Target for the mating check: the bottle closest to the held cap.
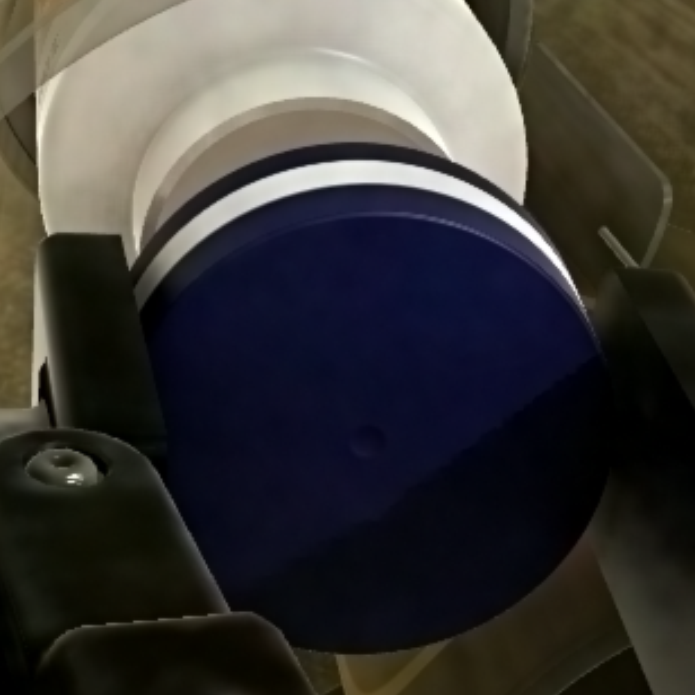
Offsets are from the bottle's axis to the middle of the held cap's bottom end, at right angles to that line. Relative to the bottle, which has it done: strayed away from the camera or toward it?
away

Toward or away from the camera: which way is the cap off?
Away from the camera
